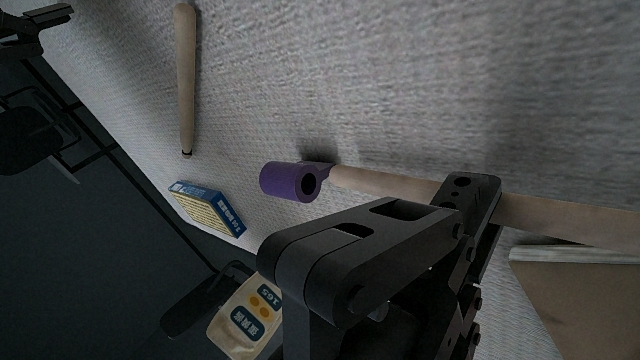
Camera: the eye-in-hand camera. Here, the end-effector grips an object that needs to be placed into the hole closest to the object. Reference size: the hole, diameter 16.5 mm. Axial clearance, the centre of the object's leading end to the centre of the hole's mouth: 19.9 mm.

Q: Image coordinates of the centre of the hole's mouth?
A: (308, 184)

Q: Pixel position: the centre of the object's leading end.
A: (333, 174)

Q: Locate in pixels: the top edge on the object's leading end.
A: (335, 165)

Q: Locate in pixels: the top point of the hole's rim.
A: (310, 172)

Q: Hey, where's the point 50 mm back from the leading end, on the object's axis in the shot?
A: (397, 186)

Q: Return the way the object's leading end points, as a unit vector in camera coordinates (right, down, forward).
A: [-0.69, -0.15, 0.71]

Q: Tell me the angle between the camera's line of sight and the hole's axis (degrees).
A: 47°

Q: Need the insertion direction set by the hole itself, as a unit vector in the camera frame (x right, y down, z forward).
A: [-0.75, -0.11, 0.66]

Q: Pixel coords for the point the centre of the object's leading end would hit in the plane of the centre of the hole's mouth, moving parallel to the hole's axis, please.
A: (312, 171)

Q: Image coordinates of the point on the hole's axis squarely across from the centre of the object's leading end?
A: (329, 187)

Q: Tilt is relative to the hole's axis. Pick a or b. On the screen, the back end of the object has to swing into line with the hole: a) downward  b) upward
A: b

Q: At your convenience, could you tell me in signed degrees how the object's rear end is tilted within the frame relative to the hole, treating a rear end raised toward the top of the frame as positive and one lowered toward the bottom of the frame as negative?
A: -3°

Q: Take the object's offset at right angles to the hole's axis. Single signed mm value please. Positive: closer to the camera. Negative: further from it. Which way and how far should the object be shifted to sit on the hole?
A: 2.5

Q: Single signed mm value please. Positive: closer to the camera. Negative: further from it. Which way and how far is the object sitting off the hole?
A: -2.5

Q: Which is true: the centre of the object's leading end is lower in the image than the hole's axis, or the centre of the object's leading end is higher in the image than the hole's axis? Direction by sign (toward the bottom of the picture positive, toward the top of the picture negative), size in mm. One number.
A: -9.4

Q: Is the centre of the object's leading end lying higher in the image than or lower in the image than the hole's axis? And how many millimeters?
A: Higher, 9.4 mm

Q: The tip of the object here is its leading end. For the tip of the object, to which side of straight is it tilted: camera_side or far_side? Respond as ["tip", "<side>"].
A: ["tip", "far_side"]
